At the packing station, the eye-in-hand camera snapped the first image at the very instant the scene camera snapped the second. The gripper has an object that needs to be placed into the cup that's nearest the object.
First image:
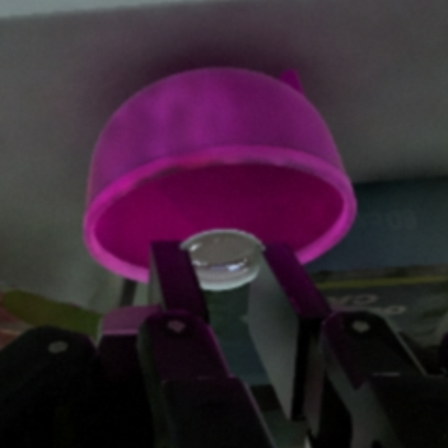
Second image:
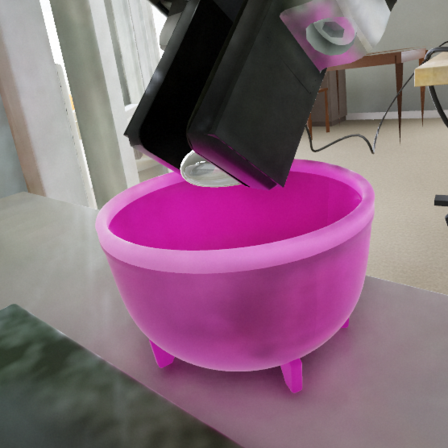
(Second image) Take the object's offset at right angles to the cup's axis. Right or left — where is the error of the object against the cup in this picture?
Left
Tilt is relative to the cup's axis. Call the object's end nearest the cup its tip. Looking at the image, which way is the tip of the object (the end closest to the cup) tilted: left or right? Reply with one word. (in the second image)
left
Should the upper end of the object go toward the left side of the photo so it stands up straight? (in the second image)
Yes
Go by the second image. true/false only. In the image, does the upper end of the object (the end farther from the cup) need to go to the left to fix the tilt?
true
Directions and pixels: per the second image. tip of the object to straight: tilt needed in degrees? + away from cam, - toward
+2°
